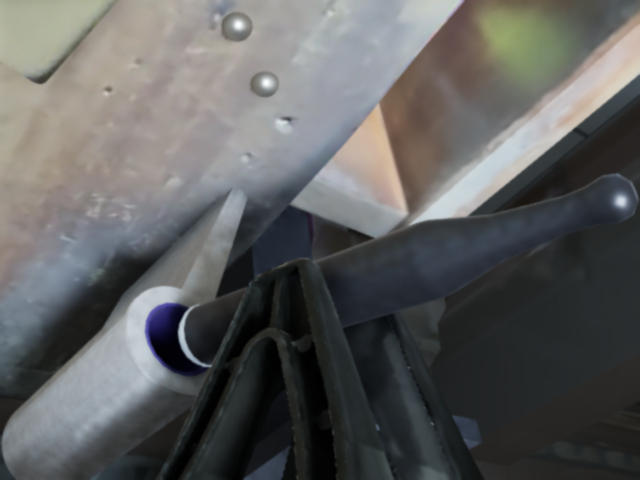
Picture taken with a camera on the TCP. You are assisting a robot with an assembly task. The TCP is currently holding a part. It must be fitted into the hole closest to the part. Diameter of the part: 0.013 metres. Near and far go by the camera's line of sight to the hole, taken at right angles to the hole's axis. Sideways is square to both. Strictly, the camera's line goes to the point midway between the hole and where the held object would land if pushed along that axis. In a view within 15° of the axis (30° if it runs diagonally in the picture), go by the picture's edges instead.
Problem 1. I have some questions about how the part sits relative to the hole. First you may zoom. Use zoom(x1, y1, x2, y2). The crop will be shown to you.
zoom(60, 130, 390, 460)
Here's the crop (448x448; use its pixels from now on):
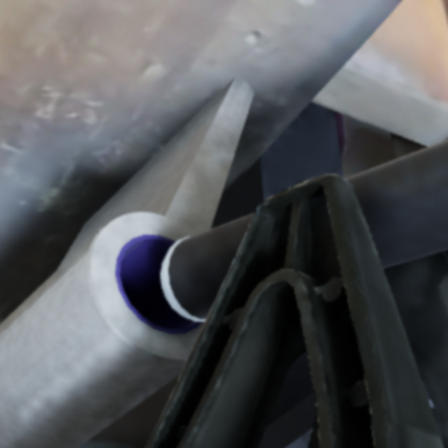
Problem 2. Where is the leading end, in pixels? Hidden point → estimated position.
(186, 282)
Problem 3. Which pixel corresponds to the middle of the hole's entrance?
(164, 283)
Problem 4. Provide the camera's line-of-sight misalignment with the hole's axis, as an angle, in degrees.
43.3 deg
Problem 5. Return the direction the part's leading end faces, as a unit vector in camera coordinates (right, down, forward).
[-0.75, 0.30, 0.58]
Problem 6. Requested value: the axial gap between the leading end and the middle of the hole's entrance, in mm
4.4 mm
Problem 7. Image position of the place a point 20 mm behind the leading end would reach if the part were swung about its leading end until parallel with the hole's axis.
(265, 219)
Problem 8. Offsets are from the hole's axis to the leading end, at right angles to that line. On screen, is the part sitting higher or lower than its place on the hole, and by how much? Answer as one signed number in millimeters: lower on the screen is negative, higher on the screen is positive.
-2.1 mm
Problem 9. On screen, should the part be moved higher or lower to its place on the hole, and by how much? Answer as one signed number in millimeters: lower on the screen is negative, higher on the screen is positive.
+2.1 mm
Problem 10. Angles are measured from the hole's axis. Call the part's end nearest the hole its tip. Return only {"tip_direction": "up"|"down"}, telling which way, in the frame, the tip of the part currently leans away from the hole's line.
{"tip_direction": "up"}
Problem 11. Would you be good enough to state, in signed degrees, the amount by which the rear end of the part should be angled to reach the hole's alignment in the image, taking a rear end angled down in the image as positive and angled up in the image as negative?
-13.8°
